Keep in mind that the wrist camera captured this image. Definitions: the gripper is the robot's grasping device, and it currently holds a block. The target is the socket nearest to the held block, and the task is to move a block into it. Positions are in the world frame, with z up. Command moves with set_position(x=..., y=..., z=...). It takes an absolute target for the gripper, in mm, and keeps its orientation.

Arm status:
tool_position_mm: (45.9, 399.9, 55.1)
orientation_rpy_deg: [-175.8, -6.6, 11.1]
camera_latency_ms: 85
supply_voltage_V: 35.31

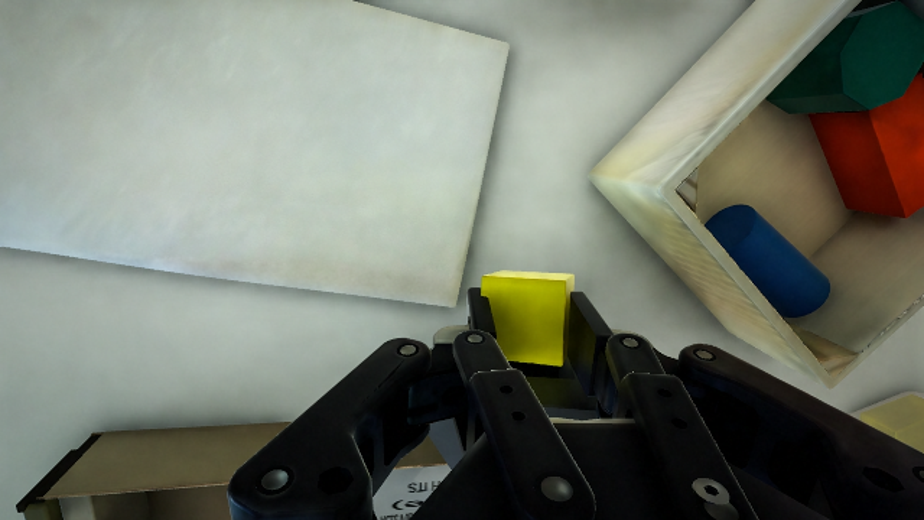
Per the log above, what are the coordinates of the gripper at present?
(45.9, 399.9, 55.1)
